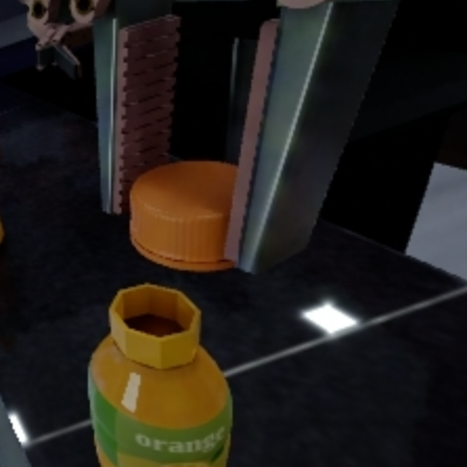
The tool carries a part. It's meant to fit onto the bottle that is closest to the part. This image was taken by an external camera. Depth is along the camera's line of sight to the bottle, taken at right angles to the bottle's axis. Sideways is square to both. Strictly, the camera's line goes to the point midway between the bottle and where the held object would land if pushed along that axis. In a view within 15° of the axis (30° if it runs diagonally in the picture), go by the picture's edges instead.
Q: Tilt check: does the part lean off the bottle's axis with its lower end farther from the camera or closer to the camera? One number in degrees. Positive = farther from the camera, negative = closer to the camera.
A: 3
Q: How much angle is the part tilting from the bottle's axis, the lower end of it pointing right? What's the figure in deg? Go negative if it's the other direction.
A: 2
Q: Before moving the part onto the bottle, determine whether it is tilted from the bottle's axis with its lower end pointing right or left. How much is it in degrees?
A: 2° right
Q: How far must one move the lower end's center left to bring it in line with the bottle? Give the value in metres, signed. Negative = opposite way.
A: 0.0102
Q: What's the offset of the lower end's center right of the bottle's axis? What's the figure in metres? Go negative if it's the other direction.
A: 0.0102
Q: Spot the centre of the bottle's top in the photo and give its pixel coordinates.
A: [153, 310]
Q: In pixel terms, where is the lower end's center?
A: [192, 234]
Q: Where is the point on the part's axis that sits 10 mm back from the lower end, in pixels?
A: [191, 207]
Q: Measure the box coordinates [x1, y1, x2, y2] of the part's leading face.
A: [130, 203, 264, 271]
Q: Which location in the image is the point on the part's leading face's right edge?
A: [264, 235]
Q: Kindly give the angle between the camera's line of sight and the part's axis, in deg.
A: 51
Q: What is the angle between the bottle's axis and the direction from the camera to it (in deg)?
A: 45
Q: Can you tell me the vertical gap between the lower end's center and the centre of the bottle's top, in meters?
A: 0.0321
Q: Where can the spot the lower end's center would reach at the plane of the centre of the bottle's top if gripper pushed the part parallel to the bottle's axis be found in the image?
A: [189, 311]
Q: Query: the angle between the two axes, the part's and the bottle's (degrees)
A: 3
